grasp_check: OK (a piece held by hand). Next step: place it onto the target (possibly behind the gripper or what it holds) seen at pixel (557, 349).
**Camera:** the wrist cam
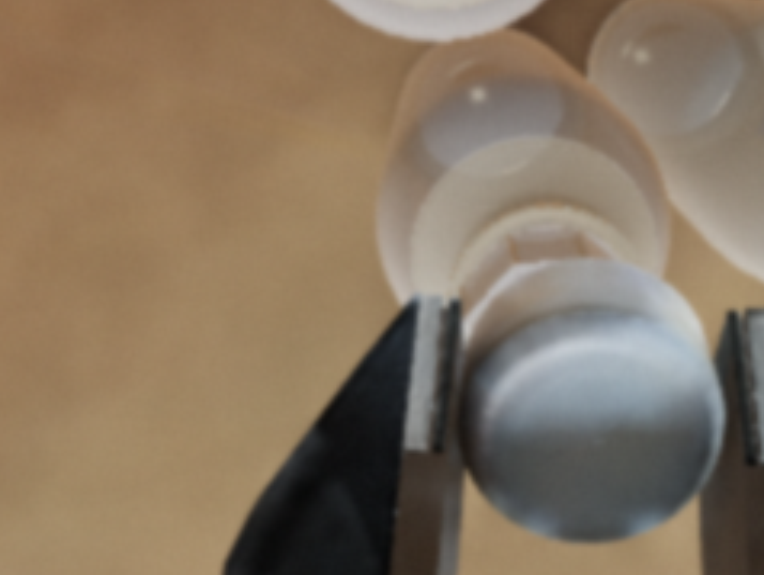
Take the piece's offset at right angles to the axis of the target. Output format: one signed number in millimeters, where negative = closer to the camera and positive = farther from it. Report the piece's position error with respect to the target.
2.4

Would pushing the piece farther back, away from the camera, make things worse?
Yes

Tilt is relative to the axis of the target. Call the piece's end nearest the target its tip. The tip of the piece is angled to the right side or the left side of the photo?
It is angled to the right side.

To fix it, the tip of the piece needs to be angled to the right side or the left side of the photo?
It needs to be angled to the left side.

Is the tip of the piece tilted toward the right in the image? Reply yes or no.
yes

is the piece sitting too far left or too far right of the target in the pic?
too far right

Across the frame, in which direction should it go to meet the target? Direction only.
left

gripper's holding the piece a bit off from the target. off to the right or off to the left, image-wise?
to the right
